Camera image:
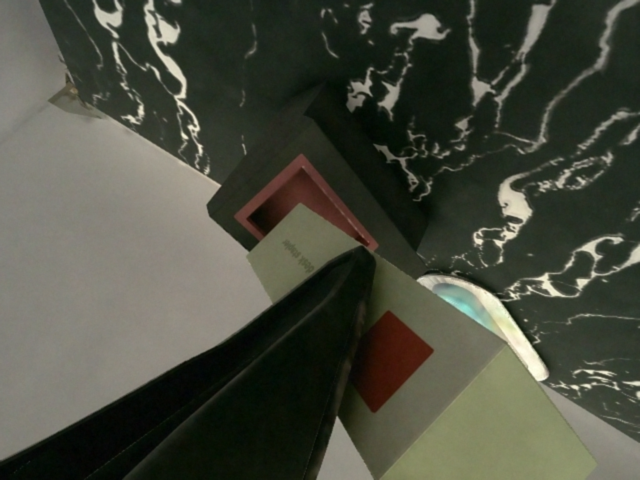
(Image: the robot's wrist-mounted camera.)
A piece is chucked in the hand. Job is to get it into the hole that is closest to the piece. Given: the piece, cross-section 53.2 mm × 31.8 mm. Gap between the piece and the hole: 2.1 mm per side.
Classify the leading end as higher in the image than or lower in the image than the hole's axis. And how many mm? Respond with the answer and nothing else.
7 mm lower

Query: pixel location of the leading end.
(312, 268)

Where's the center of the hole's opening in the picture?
(312, 232)

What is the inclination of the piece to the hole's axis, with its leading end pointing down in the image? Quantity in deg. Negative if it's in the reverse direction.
5

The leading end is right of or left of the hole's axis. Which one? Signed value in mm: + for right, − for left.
-8

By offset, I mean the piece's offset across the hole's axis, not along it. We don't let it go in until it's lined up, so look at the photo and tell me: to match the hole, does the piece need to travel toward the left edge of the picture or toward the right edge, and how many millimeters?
Toward the right edge, 8 mm

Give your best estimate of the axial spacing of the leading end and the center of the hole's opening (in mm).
23

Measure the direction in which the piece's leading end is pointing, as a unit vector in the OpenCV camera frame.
[-0.36, -0.30, 0.89]

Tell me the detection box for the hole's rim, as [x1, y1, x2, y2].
[245, 165, 370, 289]

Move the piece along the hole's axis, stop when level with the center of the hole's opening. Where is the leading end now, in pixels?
(297, 247)

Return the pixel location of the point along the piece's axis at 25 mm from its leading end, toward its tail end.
(334, 291)

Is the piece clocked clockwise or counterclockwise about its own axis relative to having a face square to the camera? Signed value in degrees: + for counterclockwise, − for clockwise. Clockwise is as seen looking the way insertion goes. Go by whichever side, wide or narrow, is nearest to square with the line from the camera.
2

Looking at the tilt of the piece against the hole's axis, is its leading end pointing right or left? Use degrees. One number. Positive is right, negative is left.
-2
